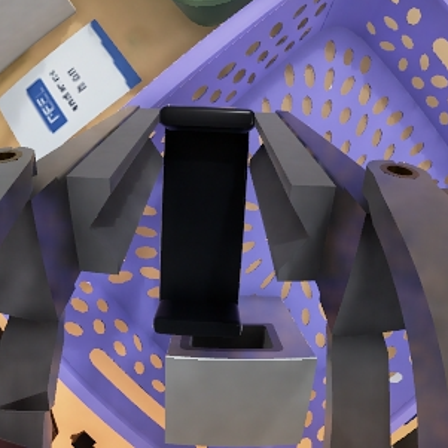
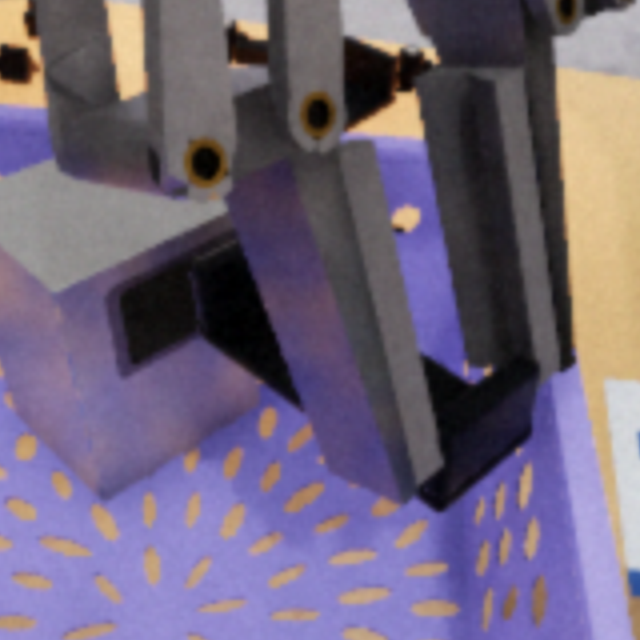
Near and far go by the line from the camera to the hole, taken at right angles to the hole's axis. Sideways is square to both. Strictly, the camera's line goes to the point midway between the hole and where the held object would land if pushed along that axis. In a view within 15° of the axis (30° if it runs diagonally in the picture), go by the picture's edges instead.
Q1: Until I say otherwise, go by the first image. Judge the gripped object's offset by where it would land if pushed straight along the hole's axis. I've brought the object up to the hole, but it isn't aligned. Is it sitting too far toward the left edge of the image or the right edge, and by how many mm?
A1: The left edge, 12.5 mm
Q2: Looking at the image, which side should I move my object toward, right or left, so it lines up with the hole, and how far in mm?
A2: Right, 12.5 mm
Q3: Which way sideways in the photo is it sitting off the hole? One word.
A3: left
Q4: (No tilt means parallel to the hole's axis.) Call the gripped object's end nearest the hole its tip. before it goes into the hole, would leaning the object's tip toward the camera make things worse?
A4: no
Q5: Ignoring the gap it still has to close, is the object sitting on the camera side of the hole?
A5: Yes
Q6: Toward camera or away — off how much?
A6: 7.4 mm toward the camera.
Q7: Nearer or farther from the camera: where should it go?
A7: farther
